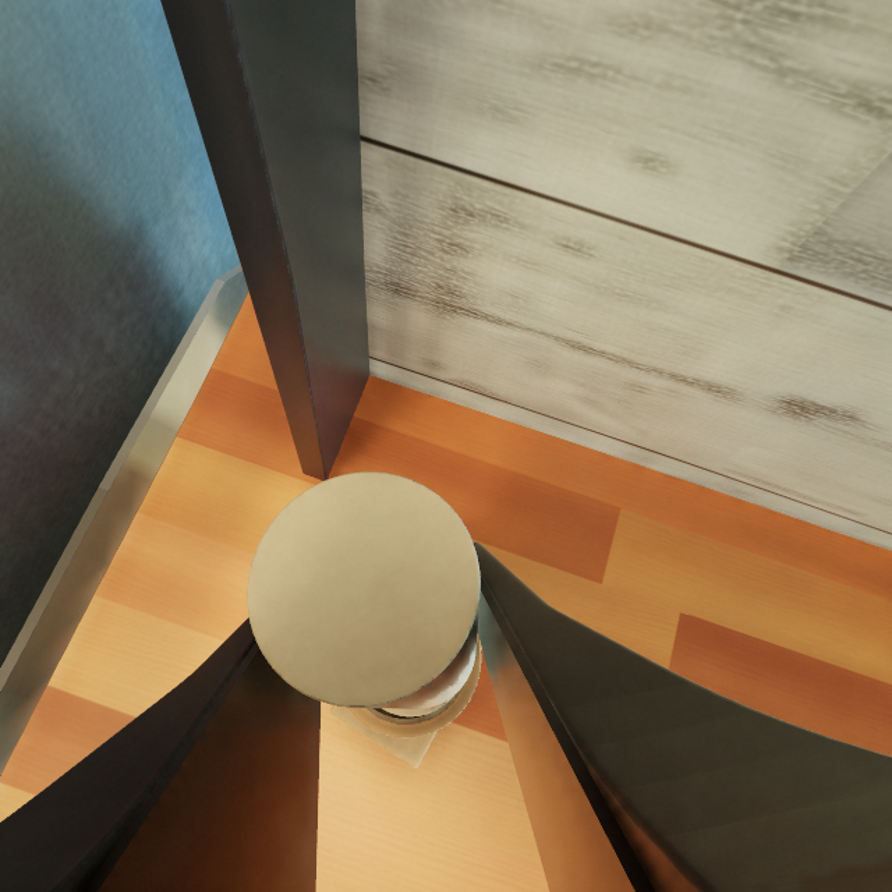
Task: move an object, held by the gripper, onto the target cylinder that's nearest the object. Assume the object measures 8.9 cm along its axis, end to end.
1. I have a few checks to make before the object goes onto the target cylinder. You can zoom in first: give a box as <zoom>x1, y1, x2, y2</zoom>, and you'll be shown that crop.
<zoom>280, 450, 580, 750</zoom>
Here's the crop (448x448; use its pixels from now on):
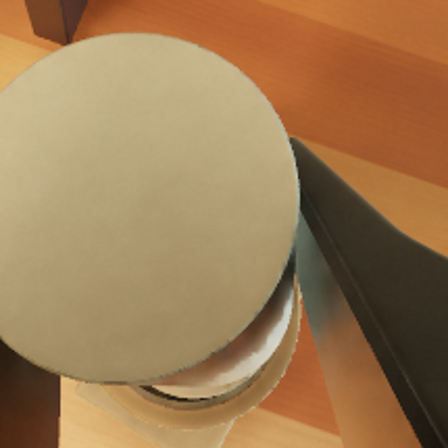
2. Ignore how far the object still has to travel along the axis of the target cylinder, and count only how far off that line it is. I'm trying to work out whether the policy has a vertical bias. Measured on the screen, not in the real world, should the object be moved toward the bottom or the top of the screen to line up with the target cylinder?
Bottom
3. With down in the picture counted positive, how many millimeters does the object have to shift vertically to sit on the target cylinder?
2 mm
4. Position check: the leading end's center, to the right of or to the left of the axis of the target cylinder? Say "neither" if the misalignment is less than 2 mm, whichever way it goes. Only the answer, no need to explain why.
neither
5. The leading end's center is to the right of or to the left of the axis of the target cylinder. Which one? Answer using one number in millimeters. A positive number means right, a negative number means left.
1
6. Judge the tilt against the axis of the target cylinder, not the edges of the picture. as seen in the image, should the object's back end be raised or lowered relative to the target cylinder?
it should be lowered.
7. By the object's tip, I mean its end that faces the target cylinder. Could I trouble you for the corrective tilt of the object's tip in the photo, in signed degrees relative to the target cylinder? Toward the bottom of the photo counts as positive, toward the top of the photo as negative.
-3°
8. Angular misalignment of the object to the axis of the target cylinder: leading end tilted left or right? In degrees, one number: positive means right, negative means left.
7
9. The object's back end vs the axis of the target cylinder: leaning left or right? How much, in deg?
7 degrees left
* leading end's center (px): [206, 293]
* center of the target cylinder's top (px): [196, 306]
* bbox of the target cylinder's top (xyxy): [109, 219, 281, 398]
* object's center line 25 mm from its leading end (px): [193, 278]
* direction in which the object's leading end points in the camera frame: [0.04, 0.37, 0.93]
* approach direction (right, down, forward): [-0.08, 0.32, 0.95]
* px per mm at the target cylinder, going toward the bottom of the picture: 6.2
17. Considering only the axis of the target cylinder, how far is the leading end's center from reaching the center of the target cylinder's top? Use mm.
Unclear from nearly end-on: about 0 to 19 mm. A side view would settle it.
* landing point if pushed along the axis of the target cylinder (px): [205, 294]
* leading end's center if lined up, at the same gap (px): [197, 306]
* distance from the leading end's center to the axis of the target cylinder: 2 mm
